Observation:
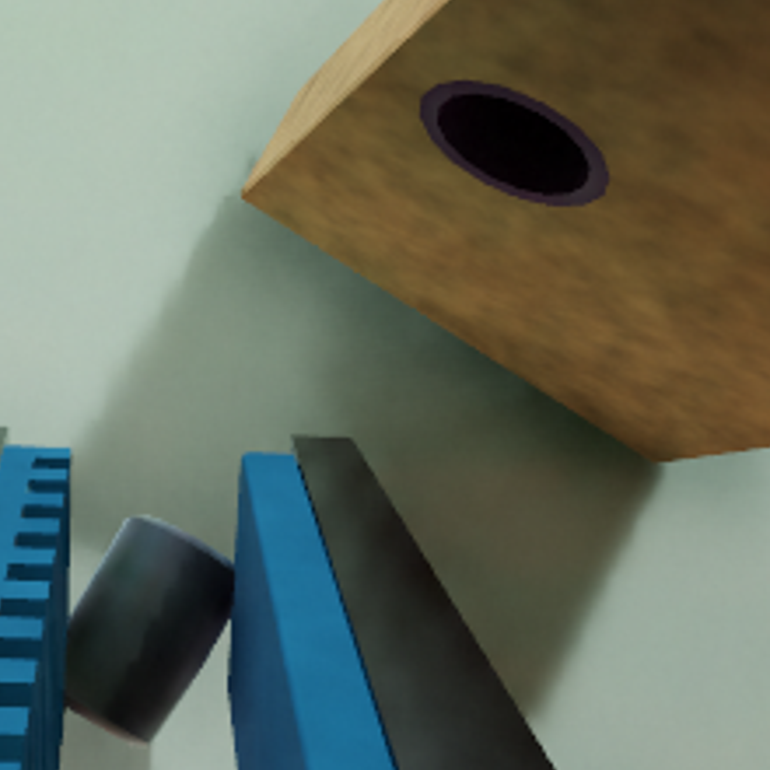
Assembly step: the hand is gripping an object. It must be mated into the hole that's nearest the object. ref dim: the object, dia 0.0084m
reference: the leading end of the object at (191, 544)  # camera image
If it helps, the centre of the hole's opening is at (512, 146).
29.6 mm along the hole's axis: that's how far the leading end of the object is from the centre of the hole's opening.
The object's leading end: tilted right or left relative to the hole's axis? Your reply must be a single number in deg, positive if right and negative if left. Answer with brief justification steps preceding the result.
Leading end at (191, 544)
10 mm back along its center line: (109, 686)
If it were straight, that would be at (111, 687)
The difference has a component of 2.8 px left
At about 16.61 px/mm, that's 2.8 / 16.61 = 0.2 mm
Its tail end leans asin(0.2 / 10) = 1° that way, so its leading end points right
=> 1
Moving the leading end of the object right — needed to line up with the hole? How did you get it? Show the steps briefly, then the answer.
Leading end at (191, 544), hole at (512, 146)
Gap along the axis ≈ 29.6 mm
Pushed straight in, it lands at (415, 144)
Its miss has a component of 85.4 px left
Scale that way ≈ 16.17 px/mm
Offset = 85.4 / 16.17 = 5.3 mm
=> yes
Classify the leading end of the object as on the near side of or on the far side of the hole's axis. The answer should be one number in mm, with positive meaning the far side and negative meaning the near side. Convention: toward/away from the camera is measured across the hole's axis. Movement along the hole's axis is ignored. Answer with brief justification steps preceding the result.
Leading end at (191, 544), hole at (512, 146)
Gap along the axis ≈ 29.6 mm
Pushed straight in, it lands at (415, 144)
Its miss has a component of 43.8 px to the far side
Scale that way ≈ 7.48 px/mm
Offset = 43.8 / 7.48 = 5.9 mm
=> 5.9
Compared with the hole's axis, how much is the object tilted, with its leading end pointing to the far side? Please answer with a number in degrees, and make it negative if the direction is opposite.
0
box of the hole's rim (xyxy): [437, 94, 590, 194]
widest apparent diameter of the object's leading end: 140 px
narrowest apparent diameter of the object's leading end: 19 px
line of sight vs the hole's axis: 63°
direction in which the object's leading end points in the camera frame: [0.50, -0.85, 0.14]
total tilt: 1°
